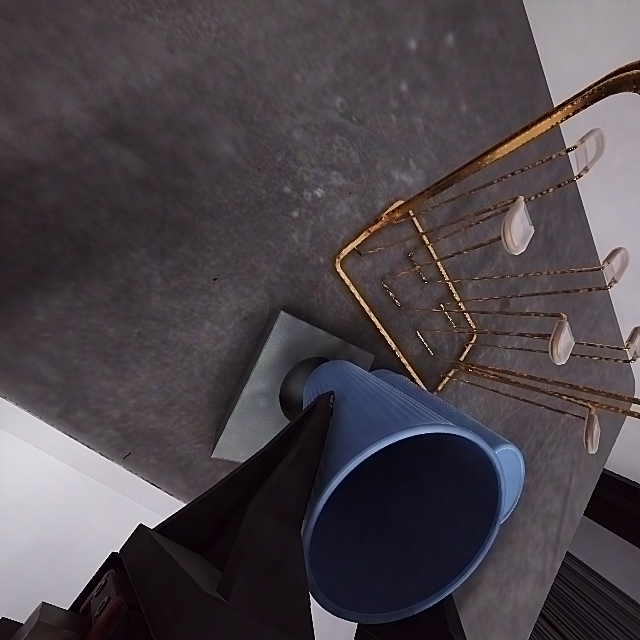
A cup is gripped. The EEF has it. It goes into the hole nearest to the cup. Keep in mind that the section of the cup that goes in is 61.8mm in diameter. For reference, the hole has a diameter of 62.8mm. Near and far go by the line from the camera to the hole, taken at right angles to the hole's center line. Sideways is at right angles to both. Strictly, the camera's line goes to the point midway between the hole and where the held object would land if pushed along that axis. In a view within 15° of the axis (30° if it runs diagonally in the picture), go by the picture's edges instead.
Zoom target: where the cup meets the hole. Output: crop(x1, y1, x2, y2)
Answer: crop(170, 230, 520, 580)
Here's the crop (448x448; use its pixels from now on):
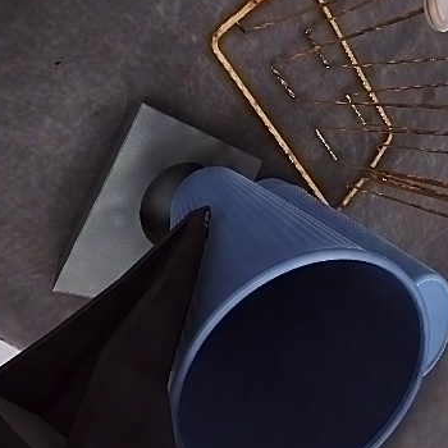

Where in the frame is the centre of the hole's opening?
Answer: [185, 207]

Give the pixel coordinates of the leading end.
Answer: [211, 205]

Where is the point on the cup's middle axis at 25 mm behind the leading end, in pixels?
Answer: [223, 225]

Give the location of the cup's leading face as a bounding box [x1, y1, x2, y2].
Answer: [171, 165, 250, 243]

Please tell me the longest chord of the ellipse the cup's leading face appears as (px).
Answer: 83 px

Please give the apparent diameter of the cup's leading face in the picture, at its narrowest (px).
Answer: 73 px

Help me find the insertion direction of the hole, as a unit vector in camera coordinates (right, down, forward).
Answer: [-0.37, -0.05, 0.93]

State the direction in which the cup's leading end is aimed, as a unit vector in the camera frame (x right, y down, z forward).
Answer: [-0.20, -0.15, 0.97]

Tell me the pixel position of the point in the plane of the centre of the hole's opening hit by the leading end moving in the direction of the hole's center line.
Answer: [206, 201]

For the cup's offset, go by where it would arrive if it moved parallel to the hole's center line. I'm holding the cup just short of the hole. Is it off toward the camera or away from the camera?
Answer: It's off away from the camera.

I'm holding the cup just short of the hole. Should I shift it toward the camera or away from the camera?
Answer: I should shift it toward the camera.

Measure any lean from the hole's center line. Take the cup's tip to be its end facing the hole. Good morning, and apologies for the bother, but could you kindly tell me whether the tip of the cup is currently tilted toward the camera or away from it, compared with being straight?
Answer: Away

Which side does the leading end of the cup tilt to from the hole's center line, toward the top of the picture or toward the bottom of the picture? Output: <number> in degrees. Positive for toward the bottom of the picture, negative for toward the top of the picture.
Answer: -11
